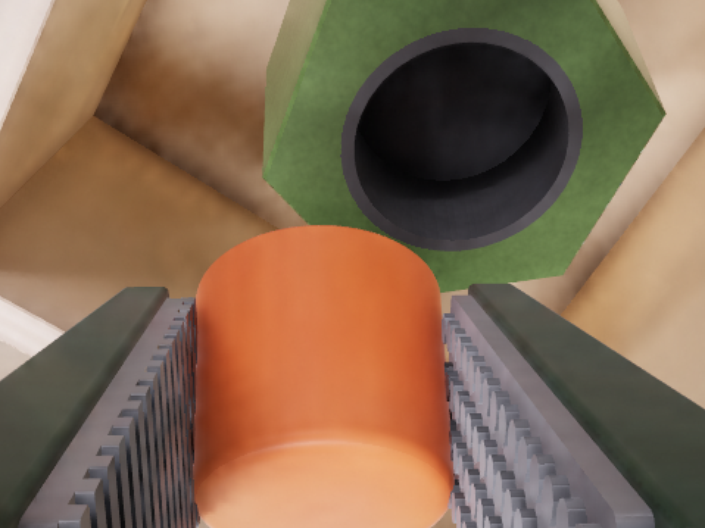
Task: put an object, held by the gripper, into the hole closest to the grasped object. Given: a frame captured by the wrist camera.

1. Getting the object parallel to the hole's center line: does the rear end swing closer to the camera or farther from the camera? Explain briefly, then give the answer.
Leading end at [318, 306]
20 mm back along its center line: [322, 463]
If it were straight, that would be at [321, 430]
The difference has a component of 37.5 px farther from the camera
At about 6.98 px/mm, that's 37.5 / 6.98 = 5.4 mm
Its rear end leans asin(5.4 / 20) = 16° that way, so its leading end points closer to the camera
Final answer: Closer
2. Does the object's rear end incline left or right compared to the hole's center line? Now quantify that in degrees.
2° left
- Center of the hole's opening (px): [460, 148]
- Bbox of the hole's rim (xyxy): [354, 42, 568, 240]
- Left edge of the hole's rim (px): [354, 162]
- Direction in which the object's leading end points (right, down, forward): [-0.03, -0.91, 0.41]
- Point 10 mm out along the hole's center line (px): [468, 191]
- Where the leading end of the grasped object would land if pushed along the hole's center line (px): [315, 152]
